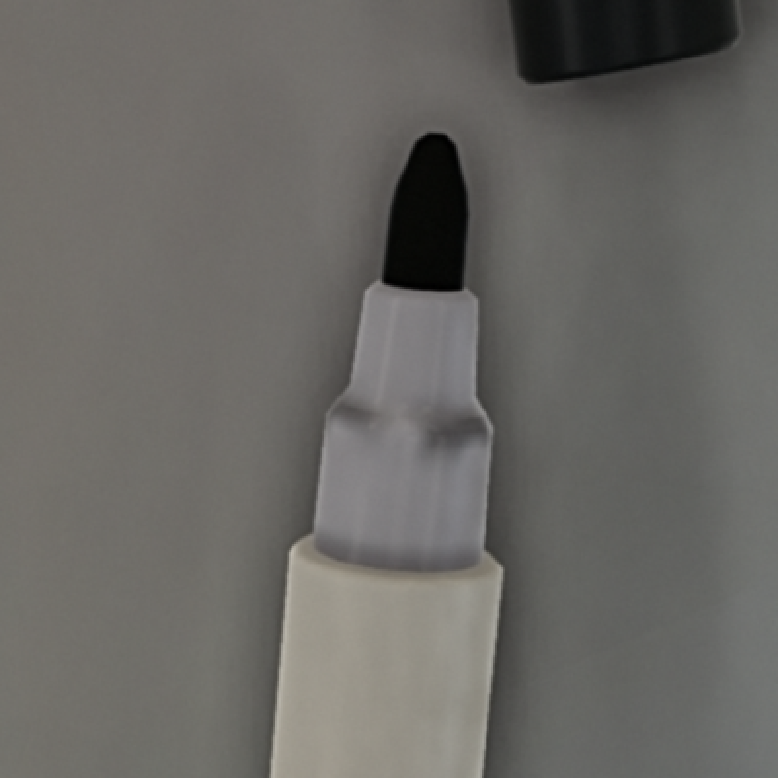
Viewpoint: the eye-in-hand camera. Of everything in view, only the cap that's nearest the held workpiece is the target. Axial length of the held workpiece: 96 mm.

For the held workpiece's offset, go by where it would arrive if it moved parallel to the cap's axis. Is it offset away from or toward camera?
Toward
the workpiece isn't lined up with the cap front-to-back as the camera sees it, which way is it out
forward, toward the camera
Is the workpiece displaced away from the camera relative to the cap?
No
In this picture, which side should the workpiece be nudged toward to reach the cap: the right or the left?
It should be nudged toward the right.
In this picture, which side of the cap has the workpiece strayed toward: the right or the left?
It has strayed toward the left.
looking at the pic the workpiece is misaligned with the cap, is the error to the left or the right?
to the left
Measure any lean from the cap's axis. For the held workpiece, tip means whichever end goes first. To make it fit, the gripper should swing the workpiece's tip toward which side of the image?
Left
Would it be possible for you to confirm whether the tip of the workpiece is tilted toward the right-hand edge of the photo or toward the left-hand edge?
It is tilted toward the right-hand edge.
